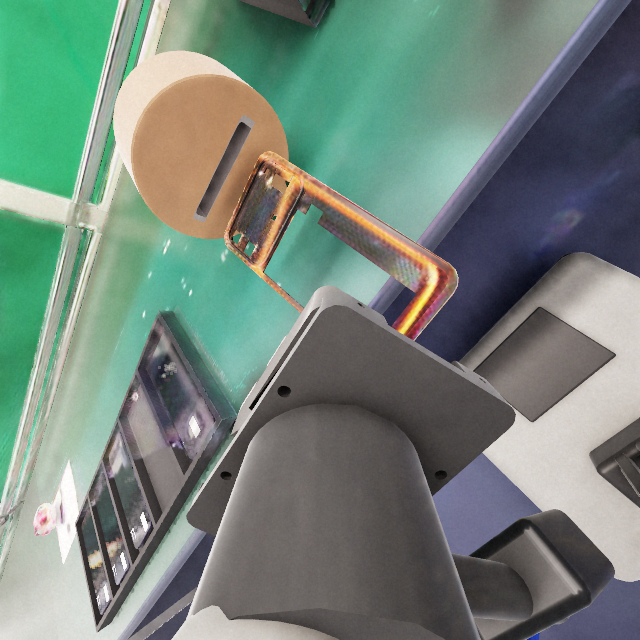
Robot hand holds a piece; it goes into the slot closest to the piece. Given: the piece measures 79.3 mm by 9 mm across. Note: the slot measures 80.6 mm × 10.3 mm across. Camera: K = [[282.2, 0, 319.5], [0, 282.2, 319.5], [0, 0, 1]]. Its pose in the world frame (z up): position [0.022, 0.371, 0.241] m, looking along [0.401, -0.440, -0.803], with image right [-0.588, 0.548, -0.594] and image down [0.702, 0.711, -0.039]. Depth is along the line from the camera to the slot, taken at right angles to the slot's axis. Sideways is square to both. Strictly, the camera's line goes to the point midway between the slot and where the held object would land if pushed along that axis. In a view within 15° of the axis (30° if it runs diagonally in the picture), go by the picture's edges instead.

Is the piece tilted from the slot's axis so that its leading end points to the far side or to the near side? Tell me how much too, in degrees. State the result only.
6° to the near side
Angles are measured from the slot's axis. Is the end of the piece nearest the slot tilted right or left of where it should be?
left
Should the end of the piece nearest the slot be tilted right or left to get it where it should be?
right
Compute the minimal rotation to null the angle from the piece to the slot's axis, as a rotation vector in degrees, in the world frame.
[9, 0, -7]
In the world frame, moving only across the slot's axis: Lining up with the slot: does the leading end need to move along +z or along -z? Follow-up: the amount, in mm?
8 mm +z
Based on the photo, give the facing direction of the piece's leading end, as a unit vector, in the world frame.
[0.12, -0.98, 0.16]
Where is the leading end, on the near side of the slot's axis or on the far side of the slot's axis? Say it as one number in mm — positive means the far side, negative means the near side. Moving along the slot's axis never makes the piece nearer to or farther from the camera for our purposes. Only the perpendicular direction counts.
+8
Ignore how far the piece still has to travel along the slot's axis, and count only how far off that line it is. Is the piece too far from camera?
Yes
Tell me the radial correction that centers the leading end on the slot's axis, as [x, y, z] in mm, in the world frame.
[-1.9, 0.0, 7.8]
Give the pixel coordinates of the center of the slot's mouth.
(221, 173)
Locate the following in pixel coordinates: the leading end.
(243, 197)
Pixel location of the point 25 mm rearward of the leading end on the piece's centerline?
(263, 213)
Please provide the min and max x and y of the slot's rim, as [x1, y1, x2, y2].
[194, 120, 251, 217]
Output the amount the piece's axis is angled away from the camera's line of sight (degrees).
44
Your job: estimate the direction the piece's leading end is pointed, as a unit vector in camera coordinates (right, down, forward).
[-0.70, -0.62, 0.35]
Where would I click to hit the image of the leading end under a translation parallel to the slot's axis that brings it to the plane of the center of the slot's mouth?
(228, 179)
